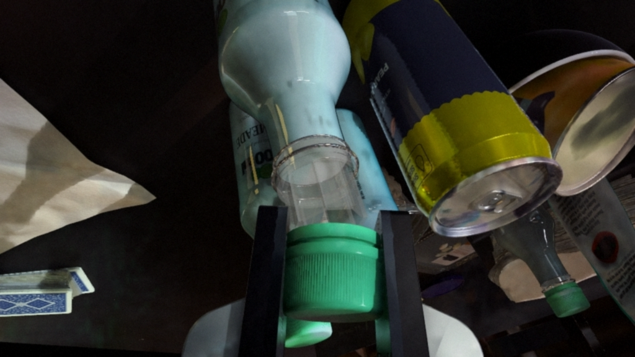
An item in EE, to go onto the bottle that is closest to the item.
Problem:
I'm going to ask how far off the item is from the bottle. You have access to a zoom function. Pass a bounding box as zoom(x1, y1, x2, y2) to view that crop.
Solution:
zoom(240, 140, 410, 310)
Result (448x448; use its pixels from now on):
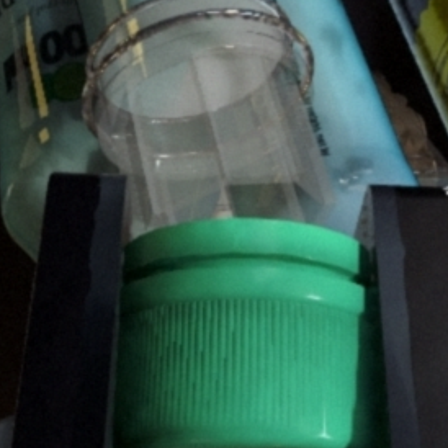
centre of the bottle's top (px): (237, 229)
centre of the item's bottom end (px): (245, 261)
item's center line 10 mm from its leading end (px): (244, 364)
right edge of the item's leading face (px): (373, 259)
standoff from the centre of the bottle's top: 0.37 cm
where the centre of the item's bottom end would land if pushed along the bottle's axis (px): (236, 229)

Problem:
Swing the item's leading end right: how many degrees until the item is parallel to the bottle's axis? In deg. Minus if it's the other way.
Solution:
-15.0

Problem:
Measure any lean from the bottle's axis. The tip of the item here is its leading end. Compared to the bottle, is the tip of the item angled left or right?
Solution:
Right.

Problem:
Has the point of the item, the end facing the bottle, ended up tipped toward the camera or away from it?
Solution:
Toward the camera

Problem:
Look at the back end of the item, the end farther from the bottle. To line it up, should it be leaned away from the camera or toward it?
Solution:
Toward it
